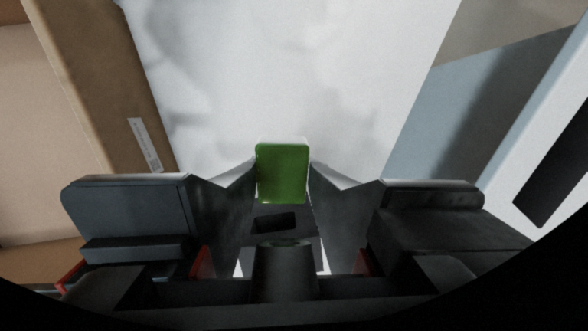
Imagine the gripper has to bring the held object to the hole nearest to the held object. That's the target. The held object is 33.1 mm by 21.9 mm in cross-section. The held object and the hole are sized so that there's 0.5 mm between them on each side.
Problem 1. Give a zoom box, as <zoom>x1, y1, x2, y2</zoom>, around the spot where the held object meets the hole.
<zoom>190, 120, 350, 280</zoom>
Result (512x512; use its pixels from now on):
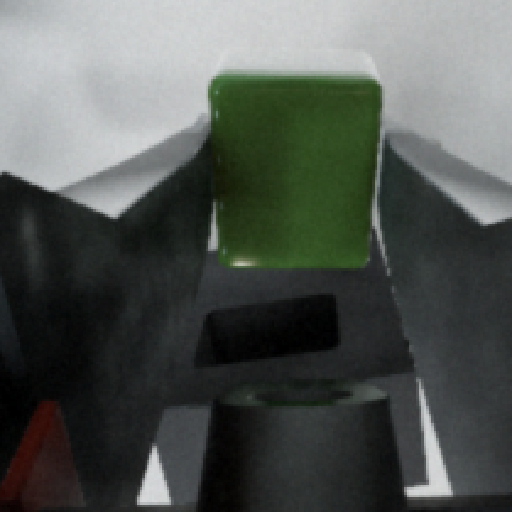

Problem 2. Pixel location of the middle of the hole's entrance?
(268, 328)

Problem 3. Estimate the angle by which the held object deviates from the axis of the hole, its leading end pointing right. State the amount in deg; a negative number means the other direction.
-8

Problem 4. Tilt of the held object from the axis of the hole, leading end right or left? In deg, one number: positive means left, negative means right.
8

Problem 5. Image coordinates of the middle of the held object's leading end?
(294, 243)

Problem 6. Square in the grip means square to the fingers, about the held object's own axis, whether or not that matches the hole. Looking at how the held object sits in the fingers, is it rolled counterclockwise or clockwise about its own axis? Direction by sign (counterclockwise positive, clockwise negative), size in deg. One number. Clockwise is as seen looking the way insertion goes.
-1

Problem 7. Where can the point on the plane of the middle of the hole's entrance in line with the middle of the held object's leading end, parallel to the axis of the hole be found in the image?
(307, 322)

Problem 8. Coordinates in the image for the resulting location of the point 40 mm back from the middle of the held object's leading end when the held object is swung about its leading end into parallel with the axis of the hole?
(266, 75)

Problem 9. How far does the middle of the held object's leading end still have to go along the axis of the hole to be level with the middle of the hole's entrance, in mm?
21.6 mm

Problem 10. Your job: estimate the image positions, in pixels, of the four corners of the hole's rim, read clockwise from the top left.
(206, 310), (334, 292), (340, 347), (191, 369)

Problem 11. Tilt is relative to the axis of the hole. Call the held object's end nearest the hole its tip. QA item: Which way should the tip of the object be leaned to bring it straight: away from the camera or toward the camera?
The tip should be leaned 10° toward the camera.

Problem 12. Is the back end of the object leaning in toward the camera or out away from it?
toward

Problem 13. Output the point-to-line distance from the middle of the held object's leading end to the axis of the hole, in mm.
9.6 mm
